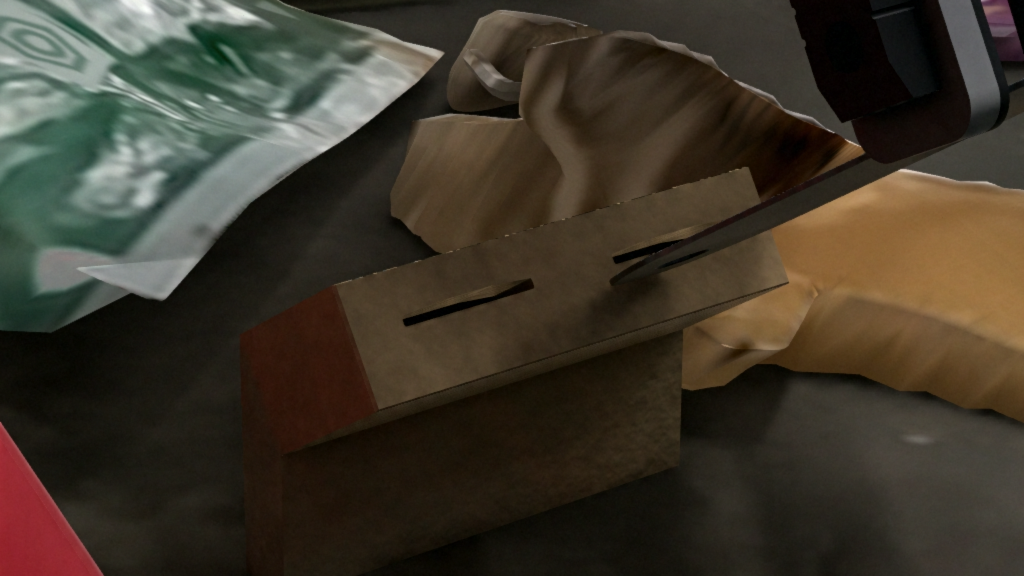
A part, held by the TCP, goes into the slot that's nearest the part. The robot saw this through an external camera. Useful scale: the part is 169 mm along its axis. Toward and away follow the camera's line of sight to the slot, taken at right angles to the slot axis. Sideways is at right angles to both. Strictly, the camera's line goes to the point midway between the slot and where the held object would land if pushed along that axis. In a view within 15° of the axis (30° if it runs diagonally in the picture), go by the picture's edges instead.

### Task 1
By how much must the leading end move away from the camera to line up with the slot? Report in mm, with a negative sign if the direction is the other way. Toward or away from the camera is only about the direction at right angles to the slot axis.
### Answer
9.0
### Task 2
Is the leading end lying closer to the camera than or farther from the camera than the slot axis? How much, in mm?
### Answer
Closer, 9.0 mm
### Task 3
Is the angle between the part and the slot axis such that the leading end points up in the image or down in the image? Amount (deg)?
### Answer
0°
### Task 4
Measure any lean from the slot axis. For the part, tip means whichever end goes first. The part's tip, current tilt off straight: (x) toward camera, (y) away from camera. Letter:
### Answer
x
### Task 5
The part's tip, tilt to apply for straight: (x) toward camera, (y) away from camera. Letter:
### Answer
y
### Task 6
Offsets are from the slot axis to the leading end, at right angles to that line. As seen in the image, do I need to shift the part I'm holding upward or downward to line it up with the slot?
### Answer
upward
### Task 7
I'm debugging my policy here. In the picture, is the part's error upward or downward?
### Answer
Downward
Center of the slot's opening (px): (673, 239)
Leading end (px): (638, 276)
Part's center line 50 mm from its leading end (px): (846, 179)
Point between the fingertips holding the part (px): (1014, 64)
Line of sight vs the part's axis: 38°
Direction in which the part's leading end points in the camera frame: [-0.53, 0.26, 0.81]
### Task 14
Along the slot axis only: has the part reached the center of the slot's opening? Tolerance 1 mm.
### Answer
Yes
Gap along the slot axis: 0.8 mm
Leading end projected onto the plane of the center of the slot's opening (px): (636, 277)
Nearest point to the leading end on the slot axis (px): (676, 238)
